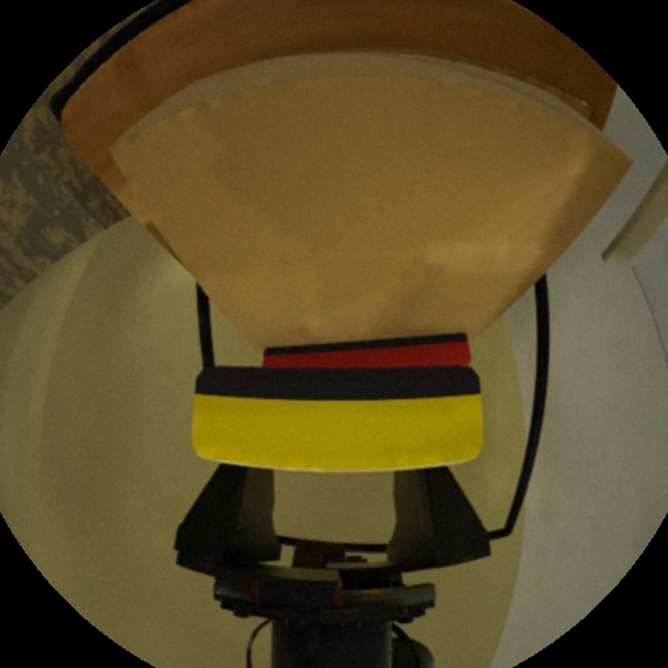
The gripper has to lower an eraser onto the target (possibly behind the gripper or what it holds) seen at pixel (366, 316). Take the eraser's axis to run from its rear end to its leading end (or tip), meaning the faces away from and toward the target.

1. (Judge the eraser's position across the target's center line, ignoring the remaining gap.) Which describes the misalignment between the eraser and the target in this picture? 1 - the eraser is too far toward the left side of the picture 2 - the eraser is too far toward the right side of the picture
1
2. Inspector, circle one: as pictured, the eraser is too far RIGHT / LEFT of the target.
Left
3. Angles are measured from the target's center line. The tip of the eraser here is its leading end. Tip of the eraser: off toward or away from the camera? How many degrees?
Toward, 4°
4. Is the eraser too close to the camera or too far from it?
Too close
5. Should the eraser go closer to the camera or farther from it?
Farther
